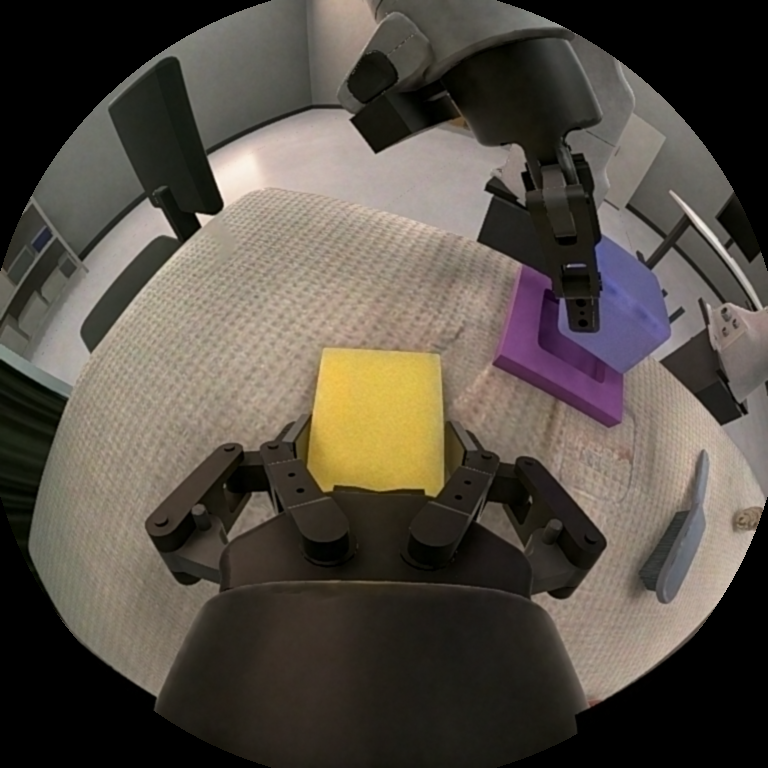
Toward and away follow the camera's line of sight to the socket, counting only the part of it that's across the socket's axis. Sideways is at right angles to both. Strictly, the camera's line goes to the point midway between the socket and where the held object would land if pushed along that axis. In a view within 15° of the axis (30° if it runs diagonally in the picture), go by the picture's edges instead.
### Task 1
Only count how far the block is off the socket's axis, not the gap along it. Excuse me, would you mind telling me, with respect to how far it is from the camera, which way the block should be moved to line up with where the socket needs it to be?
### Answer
Nearer the camera

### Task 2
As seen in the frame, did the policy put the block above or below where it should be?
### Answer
Below

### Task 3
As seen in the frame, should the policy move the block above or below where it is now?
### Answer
Above

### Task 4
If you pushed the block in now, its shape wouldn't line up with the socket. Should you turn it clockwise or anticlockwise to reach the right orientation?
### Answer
Turn it anticlockwise.

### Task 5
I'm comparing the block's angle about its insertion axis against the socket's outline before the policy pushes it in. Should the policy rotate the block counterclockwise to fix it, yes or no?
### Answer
Yes.
